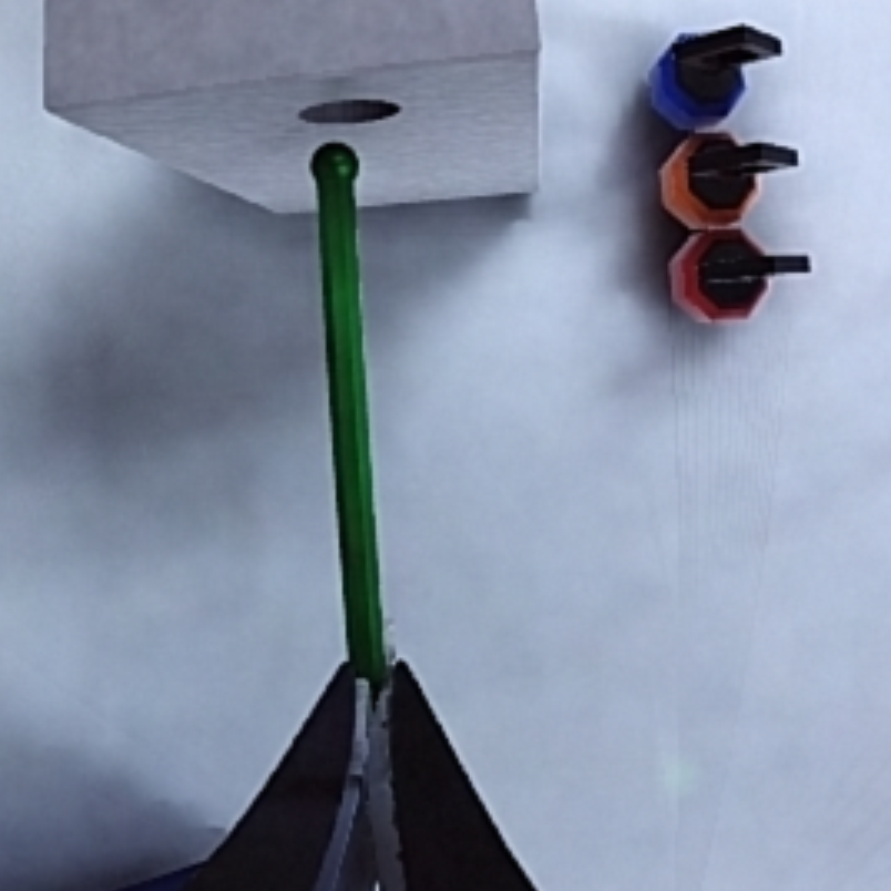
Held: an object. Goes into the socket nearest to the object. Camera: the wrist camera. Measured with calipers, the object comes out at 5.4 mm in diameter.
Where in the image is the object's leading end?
(333, 142)
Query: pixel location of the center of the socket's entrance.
(349, 112)
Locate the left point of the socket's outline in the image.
(297, 116)
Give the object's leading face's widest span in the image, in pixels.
44
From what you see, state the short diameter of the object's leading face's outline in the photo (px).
9
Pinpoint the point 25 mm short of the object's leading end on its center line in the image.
(346, 370)
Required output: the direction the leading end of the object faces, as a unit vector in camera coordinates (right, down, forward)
[-0.06, -0.99, 0.12]
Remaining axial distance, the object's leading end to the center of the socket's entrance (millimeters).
2.3 mm
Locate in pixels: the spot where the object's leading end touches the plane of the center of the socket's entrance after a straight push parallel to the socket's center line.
(332, 121)
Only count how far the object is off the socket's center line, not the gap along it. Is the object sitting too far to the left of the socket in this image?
Yes
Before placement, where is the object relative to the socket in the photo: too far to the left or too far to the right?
It's too far to the left.
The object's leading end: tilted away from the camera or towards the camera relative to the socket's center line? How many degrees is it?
0°
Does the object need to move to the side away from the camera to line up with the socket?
No
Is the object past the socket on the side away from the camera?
Yes
